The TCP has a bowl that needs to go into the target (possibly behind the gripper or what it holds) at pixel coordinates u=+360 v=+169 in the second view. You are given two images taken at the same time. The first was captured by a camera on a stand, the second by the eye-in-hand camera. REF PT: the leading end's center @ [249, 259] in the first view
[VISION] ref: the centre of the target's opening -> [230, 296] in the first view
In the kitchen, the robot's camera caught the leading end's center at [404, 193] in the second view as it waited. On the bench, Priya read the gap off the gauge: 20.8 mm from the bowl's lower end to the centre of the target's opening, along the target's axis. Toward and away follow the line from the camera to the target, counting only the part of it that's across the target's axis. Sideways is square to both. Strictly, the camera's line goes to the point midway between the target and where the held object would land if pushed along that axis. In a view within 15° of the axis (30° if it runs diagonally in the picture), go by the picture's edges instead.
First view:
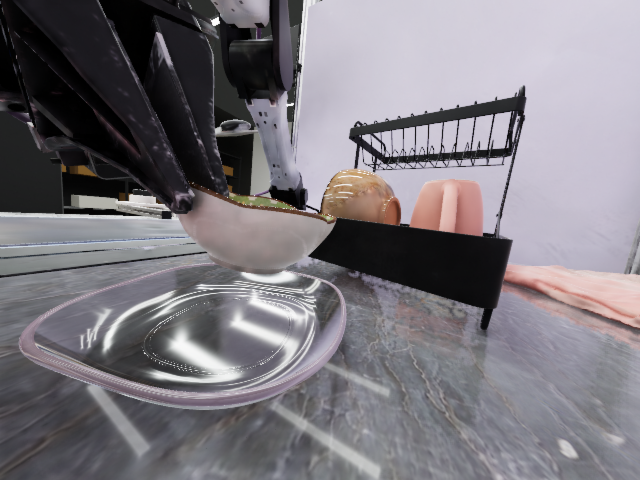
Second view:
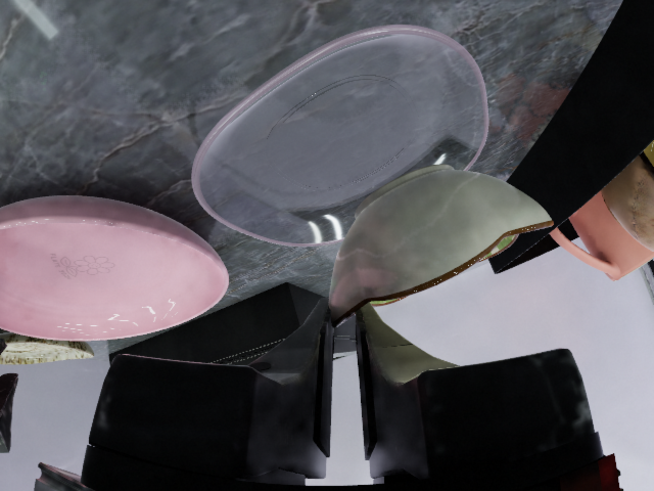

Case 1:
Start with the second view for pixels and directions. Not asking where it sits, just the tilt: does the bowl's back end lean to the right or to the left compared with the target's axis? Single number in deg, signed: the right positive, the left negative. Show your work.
Leading end at [404, 193]
30 mm back along its center line: [434, 253]
If it were straight, that would be at [432, 252]
The difference has a component of 1.9 px to the right
At about 2.32 px/mm, that's 1.9 / 2.32 = 0.8 mm
Its back end leans asin(0.8 / 30) = 2° that way, so its leading end points to the left
=> 2
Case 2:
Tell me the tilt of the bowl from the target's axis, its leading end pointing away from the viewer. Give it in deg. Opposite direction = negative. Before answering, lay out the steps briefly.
Leading end at [404, 193]
30 mm back along its center line: [434, 253]
If it were straight, that would be at [432, 252]
The difference has a component of 2.9 px away from the viewer
At about 0.6 px/mm, that's 2.9 / 0.6 = 4.8 mm
Its back end leans asin(4.8 / 30) = 9° that way, so its leading end points toward the viewer
=> -9
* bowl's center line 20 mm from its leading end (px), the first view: [256, 231]
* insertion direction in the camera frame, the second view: [-0.29, -0.88, 0.39]
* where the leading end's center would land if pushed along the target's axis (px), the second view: [387, 159]
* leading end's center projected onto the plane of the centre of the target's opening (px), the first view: [247, 289]
